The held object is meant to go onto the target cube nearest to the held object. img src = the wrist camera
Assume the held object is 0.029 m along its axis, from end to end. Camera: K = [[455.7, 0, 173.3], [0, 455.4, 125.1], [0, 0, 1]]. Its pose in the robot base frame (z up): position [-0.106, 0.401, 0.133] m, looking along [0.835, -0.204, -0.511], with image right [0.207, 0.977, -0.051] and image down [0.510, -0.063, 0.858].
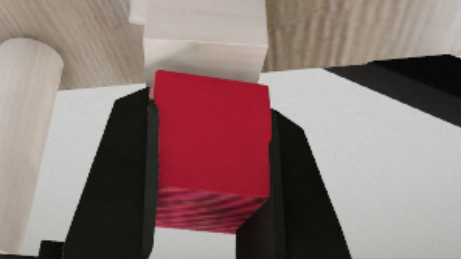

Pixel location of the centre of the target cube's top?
(201, 80)

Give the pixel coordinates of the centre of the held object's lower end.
(200, 107)

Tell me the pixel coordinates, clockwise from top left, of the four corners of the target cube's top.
(141, 40), (269, 46), (250, 113), (146, 108)

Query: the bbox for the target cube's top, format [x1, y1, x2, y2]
[141, 40, 269, 113]

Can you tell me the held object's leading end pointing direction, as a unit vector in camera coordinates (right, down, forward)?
[0.04, -0.87, 0.49]

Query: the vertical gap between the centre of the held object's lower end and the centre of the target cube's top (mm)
4.5 mm

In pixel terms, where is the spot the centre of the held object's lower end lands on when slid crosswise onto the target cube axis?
(201, 94)

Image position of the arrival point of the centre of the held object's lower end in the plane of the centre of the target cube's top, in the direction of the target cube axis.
(200, 93)

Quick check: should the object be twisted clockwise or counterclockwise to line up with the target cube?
counterclockwise

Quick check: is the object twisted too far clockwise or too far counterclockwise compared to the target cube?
clockwise

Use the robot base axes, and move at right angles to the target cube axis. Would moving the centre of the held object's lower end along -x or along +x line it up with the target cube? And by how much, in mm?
-x, 5.8 mm

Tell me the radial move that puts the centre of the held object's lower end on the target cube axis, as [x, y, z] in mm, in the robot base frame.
[-5.8, 1.1, 0.0]

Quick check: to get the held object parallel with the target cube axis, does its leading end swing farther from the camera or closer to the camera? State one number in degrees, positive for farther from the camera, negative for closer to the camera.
1.4

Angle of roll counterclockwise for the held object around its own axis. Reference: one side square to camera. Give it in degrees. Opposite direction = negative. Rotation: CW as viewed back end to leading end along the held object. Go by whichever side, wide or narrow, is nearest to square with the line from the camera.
-13.0

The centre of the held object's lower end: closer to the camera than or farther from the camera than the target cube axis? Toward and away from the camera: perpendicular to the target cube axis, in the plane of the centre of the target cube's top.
farther

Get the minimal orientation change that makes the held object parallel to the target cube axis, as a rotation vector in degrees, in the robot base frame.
[0, -1, 0]
